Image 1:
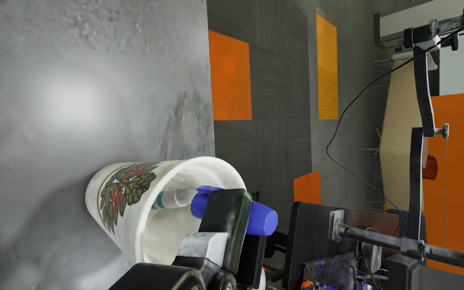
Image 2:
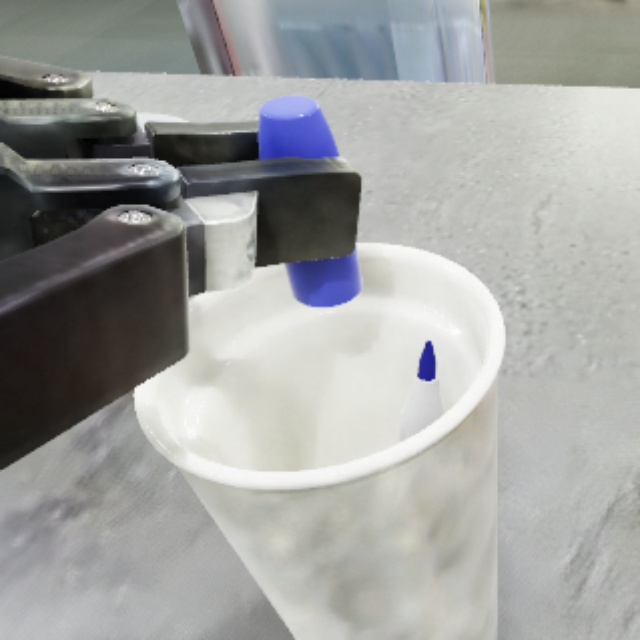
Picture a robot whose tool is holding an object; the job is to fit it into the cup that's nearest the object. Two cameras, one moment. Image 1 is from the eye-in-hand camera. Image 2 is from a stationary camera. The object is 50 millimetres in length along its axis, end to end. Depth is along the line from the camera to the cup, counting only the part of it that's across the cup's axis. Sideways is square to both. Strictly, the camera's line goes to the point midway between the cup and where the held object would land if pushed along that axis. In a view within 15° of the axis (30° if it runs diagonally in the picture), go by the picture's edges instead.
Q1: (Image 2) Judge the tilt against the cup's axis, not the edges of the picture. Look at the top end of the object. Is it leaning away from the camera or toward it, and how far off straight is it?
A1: Toward the camera, 3 degrees
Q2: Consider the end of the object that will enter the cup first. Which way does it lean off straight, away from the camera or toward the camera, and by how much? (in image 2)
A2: Away from the camera, 3°
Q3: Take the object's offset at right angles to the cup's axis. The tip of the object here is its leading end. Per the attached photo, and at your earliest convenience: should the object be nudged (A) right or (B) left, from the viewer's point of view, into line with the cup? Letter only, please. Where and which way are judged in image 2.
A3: B
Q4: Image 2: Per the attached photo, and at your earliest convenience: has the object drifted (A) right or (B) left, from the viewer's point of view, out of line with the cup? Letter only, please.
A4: A
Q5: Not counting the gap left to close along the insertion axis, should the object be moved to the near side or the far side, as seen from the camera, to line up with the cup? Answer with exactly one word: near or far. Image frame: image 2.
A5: near
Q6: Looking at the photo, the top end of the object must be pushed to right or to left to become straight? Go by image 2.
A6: left
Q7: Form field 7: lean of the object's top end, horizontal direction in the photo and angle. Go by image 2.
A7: Right, 2°
